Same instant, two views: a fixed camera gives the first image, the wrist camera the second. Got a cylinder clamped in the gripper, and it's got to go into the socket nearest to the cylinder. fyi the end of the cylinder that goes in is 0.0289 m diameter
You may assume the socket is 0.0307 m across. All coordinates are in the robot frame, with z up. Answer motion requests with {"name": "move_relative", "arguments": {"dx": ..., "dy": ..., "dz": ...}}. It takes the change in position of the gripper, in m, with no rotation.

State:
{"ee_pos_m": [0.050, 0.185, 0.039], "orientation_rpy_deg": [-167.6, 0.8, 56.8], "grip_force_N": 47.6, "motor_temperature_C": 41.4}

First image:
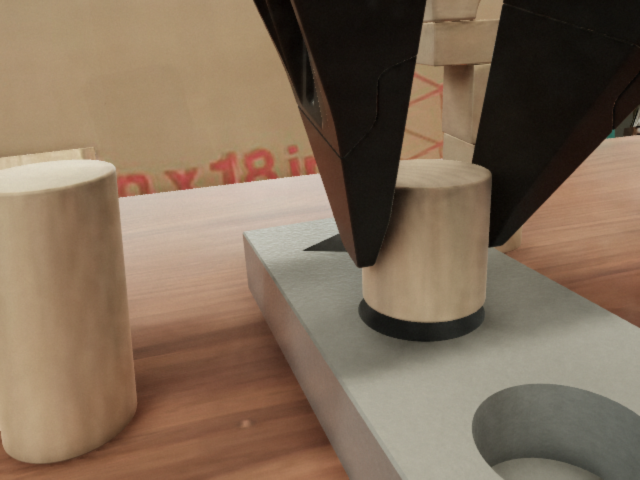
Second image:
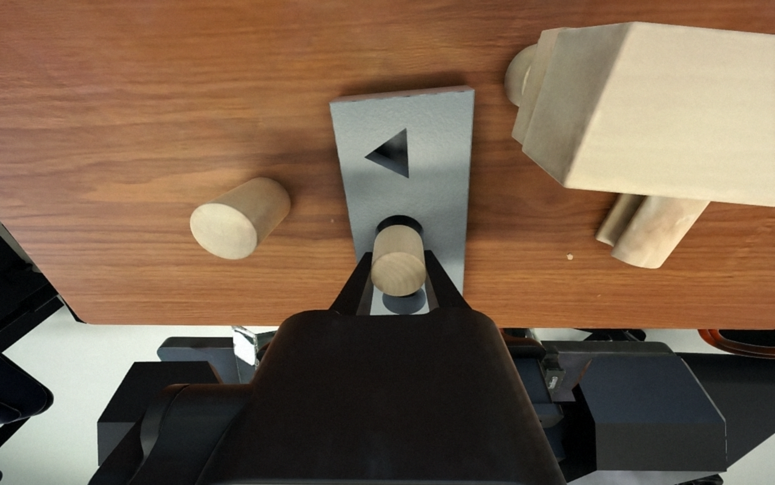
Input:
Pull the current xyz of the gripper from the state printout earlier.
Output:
[0.050, 0.185, 0.039]
